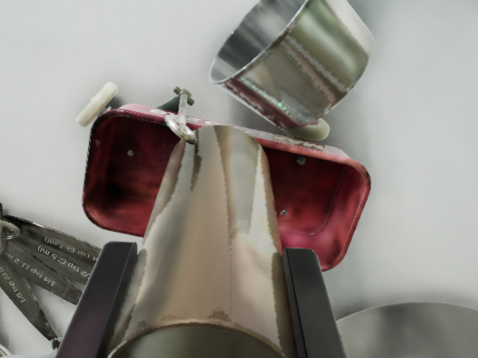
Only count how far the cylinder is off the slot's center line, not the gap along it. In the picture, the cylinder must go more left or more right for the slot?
More right

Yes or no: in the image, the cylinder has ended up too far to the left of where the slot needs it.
Yes

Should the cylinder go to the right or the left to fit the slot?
It should go to the right.

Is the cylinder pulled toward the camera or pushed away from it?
pulled

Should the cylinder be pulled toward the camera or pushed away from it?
pushed
